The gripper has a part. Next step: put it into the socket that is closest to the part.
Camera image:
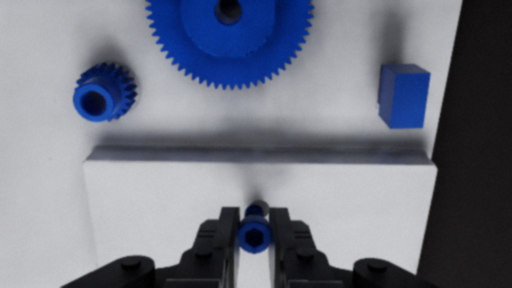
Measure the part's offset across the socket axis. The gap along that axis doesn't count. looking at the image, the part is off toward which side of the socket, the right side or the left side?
the left side
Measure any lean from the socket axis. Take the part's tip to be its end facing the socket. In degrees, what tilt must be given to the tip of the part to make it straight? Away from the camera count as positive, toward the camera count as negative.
-14°
